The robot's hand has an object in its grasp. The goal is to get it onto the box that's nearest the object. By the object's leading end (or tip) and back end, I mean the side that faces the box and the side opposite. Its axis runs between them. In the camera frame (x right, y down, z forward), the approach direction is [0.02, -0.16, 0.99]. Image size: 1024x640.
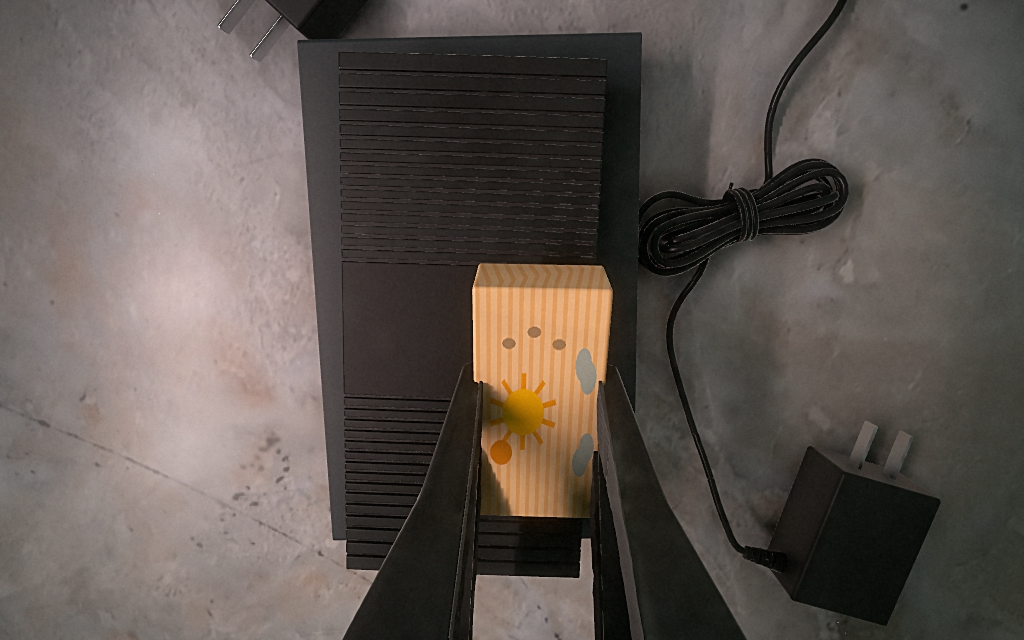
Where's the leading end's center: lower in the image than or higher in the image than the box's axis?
lower
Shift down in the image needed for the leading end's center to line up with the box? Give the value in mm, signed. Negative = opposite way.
-8.4
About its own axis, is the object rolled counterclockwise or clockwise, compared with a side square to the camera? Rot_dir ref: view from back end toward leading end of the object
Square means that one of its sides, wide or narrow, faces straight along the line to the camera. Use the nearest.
clockwise
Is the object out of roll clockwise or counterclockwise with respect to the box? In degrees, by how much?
counterclockwise, 0.8°
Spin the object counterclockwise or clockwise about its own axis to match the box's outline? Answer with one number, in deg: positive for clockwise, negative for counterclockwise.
0.8
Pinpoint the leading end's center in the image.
(537,376)
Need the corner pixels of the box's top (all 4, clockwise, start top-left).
(336,49), (609,57), (580,580), (344,571)
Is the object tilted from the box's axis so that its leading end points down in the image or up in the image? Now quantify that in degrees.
up, 13.6°
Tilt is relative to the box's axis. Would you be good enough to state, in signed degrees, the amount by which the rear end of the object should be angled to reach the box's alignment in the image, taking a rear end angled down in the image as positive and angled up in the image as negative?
-13.6°
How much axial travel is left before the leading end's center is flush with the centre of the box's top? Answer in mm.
Can't tell exactly from nearly end-on: roughly 7 to 23 mm. A look from the side would help.
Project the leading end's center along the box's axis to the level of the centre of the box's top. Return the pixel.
(536,364)
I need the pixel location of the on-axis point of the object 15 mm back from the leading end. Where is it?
(538,409)
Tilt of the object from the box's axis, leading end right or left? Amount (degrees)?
right, 0.5°
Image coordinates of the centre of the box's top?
(467,333)
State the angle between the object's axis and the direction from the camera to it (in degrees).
28.4°
